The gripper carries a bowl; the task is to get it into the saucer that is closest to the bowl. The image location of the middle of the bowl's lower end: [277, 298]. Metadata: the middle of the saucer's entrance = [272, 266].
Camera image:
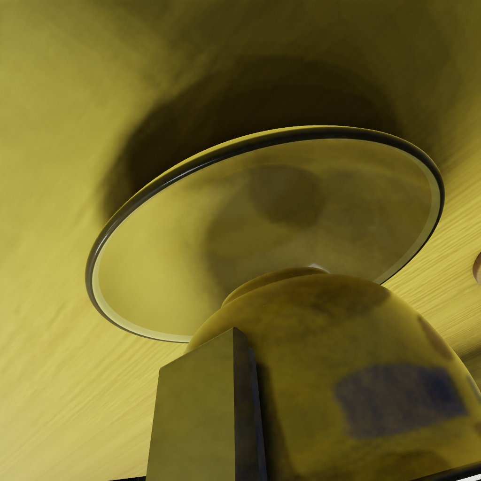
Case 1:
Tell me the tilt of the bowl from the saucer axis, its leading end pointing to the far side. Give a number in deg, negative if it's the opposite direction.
0
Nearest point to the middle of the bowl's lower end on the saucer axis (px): [275, 278]
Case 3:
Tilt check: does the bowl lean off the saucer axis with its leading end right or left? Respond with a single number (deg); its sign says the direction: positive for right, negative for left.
0
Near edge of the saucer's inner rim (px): [238, 156]
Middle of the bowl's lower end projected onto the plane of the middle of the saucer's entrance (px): [273, 287]
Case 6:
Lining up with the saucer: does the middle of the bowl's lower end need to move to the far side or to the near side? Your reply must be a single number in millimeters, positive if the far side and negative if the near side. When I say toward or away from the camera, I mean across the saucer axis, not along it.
-12.2
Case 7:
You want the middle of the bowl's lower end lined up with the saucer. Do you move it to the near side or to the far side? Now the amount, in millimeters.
12.2 mm to the near side
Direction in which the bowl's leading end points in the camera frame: [-0.24, -0.81, 0.53]
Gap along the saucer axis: 3.6 mm
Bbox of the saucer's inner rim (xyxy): [96, 141, 438, 340]
